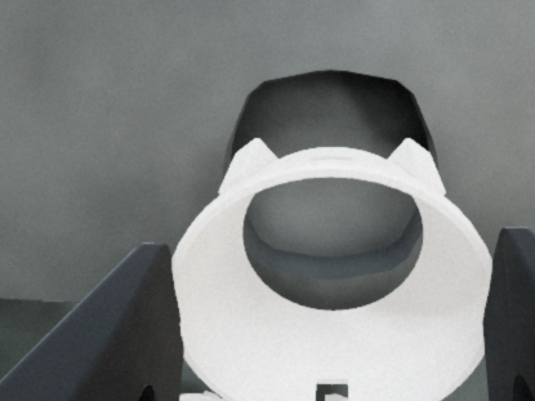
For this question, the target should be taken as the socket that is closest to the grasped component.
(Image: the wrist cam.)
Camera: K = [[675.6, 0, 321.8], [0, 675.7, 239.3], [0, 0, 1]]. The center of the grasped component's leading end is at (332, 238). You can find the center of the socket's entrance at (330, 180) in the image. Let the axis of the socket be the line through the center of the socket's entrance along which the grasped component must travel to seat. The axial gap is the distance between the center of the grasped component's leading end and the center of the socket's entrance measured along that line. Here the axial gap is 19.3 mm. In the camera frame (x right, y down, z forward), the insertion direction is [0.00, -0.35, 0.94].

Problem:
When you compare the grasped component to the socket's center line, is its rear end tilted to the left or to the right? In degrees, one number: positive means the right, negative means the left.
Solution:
-2
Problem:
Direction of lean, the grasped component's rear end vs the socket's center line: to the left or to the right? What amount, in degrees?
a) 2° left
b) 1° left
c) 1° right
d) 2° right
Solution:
a
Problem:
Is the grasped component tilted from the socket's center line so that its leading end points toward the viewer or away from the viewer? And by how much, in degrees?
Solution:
toward, 11°
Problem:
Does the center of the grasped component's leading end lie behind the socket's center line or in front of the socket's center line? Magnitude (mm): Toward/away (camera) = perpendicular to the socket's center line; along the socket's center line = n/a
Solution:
behind, 3 mm
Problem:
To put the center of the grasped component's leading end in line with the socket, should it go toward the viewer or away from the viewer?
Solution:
toward
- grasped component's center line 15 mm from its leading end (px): (331, 304)
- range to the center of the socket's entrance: 11.1 cm
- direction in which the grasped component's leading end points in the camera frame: [0.02, -0.52, 0.85]
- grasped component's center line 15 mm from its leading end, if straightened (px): (334, 282)
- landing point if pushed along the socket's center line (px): (331, 198)
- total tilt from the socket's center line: 11°
